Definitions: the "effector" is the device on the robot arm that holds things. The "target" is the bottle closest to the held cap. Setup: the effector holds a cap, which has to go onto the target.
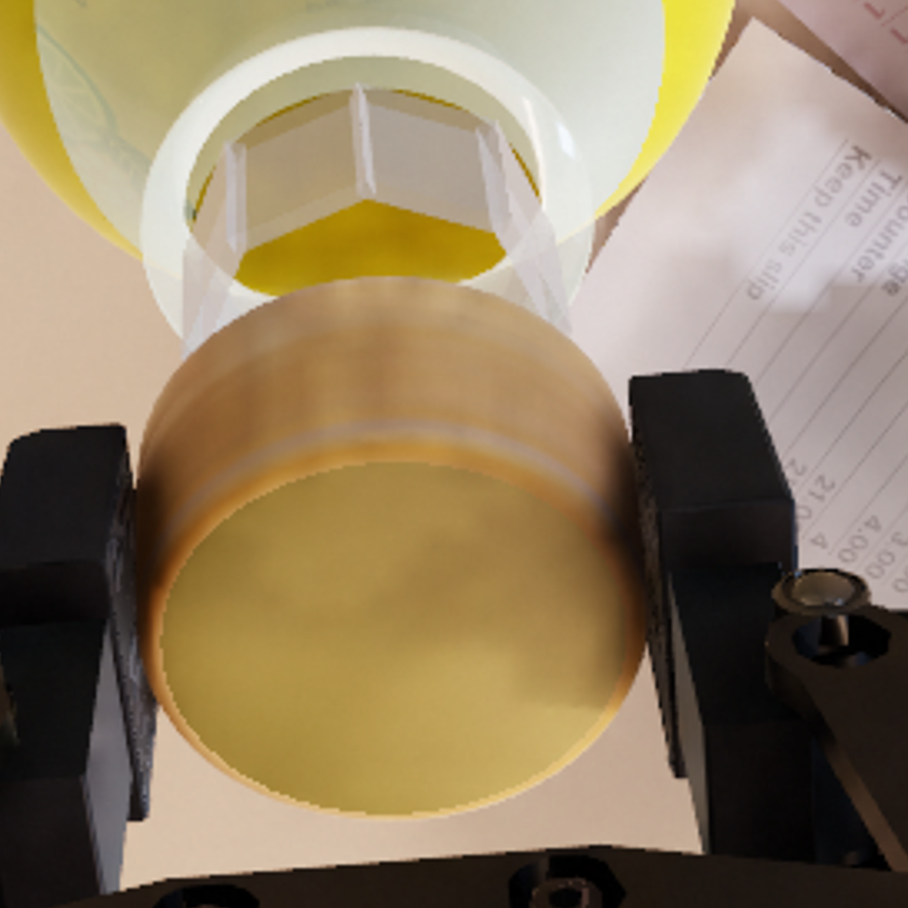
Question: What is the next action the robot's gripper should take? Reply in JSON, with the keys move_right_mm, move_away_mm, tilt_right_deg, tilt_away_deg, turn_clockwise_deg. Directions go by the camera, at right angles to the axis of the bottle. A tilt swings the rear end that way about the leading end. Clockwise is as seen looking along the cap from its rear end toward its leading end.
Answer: {"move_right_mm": 0.1, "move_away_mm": -1.9, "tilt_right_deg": 1, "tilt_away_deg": 0, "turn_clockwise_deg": 0}

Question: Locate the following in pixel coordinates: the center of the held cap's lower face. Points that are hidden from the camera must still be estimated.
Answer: (383, 476)

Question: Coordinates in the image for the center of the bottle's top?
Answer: (375, 345)

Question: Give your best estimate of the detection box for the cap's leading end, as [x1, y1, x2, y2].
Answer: [139, 272, 631, 661]

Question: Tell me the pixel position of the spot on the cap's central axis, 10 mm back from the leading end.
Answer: (389, 577)

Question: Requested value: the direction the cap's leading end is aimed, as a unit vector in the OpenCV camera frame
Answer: [0.01, -0.57, 0.82]

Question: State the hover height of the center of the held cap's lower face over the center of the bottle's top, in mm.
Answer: 11.7

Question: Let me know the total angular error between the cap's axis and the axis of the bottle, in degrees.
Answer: 1
